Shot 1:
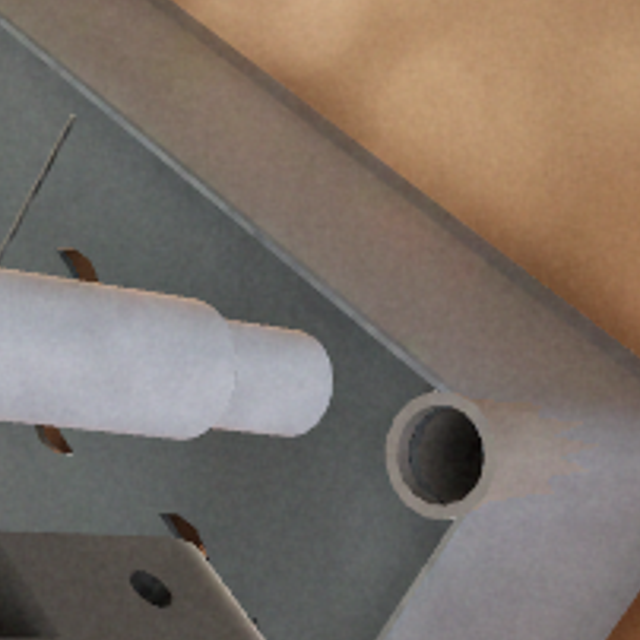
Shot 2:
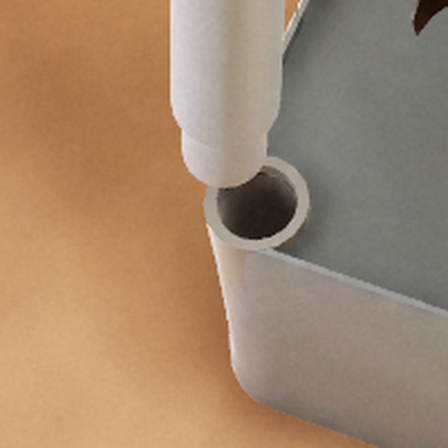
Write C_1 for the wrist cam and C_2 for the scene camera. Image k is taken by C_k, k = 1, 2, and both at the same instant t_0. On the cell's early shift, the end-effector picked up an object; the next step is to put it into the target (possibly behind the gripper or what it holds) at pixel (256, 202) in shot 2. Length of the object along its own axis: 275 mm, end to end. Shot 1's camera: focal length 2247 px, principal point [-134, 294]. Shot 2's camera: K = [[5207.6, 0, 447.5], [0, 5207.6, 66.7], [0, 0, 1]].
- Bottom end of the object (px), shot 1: [291, 383]
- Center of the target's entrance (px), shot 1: [439, 455]
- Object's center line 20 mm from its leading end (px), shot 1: [171, 367]
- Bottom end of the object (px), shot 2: [224, 149]
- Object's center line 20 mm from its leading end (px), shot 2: [225, 93]
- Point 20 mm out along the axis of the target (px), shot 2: [243, 145]
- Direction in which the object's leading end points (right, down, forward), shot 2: [-0.05, 0.42, 0.91]
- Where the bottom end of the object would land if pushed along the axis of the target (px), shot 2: [249, 255]
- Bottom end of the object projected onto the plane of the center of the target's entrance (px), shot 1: [460, 388]

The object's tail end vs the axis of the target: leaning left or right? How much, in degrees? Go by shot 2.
5.9° right

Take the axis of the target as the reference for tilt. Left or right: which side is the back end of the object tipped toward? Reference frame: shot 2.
Right

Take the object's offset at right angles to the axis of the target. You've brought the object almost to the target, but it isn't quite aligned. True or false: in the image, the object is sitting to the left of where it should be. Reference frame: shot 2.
True

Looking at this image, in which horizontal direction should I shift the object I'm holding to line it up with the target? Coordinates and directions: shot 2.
To the right.

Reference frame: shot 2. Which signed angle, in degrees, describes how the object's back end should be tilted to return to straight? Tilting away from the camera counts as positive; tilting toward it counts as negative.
+4.1°

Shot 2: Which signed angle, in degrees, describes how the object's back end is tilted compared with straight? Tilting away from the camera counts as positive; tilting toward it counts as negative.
-4.1°

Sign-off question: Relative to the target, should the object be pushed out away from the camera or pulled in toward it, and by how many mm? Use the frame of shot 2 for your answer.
Out away from the camera, 8.7 mm

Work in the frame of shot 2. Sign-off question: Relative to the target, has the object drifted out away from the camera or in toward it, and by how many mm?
In toward the camera, 8.7 mm

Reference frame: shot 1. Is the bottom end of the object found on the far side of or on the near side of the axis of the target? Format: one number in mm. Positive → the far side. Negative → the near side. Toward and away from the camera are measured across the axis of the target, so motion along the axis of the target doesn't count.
-3.1

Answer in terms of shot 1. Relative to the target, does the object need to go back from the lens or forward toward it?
Back from the lens, 3.1 mm.

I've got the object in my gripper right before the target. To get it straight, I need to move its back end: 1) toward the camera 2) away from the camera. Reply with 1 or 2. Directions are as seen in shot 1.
1

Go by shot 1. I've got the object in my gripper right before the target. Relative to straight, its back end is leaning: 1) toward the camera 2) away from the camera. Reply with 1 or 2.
2
